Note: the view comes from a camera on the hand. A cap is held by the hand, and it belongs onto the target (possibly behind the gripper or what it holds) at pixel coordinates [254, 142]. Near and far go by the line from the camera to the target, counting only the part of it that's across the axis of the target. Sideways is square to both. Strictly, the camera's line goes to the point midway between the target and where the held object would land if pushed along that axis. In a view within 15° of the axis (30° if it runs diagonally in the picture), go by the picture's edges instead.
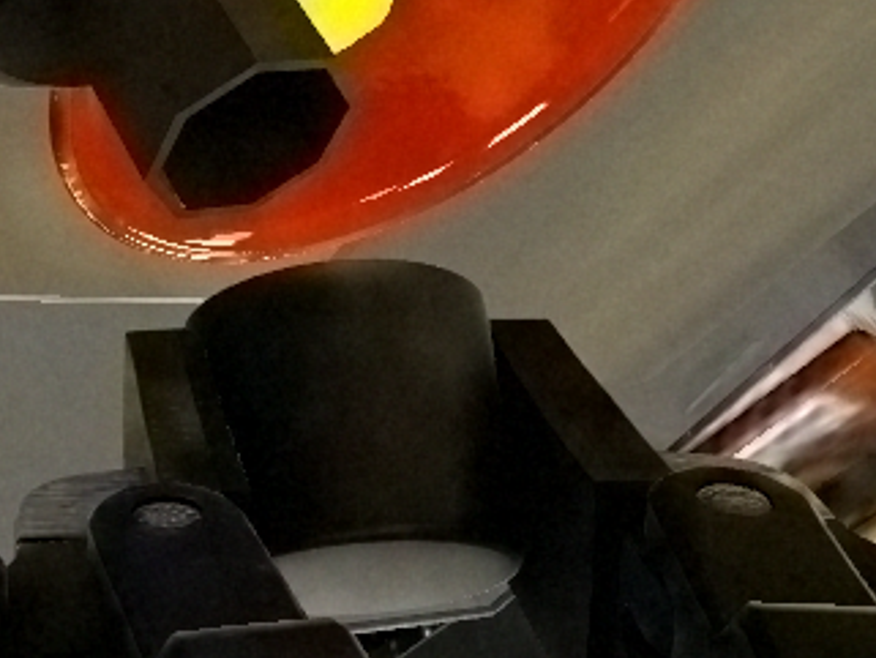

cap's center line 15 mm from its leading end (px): (349, 463)
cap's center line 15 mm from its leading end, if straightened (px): (405, 442)
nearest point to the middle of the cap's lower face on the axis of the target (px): (343, 286)
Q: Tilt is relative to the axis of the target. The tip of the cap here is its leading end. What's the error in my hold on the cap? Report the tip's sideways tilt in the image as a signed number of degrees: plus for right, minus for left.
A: 22°
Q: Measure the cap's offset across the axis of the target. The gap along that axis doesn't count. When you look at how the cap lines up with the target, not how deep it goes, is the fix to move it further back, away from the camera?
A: No
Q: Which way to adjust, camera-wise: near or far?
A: Near.
